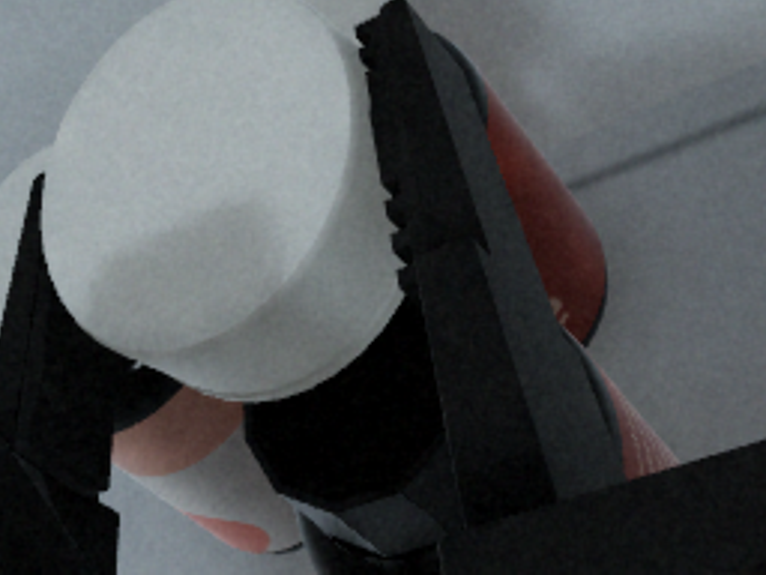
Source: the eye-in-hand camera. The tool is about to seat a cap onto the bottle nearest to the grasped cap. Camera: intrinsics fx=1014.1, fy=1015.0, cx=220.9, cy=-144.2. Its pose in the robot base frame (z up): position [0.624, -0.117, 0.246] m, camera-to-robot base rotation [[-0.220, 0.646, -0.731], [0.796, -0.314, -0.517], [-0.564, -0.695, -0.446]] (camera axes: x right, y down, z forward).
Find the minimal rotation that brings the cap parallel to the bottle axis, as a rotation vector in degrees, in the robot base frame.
[3, -13, 0]

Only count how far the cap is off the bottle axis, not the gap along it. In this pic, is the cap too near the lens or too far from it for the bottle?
Too near

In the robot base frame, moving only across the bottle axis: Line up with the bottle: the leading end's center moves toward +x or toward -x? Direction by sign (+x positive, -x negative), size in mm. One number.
0.8

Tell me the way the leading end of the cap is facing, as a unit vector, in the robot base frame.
[-0.22, -0.05, -0.97]

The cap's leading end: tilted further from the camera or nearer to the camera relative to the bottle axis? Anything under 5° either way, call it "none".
Further

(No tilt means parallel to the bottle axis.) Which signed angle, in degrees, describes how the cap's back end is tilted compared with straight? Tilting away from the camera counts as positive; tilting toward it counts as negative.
-10.3°

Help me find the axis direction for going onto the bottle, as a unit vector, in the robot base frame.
[0.00, 0.00, -1.00]

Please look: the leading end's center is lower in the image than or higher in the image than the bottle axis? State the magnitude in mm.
8.1 mm higher

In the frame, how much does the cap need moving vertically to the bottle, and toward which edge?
8.1 mm, toward the bottom edge

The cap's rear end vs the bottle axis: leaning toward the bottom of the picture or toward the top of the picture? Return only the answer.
Down

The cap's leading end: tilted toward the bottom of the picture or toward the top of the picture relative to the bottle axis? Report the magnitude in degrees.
7.8° up

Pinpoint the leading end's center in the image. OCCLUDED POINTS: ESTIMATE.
(266, 202)

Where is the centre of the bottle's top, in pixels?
(351, 364)

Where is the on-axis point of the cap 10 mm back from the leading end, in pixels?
(224, 175)

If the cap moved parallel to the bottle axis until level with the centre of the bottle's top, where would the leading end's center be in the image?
(419, 354)
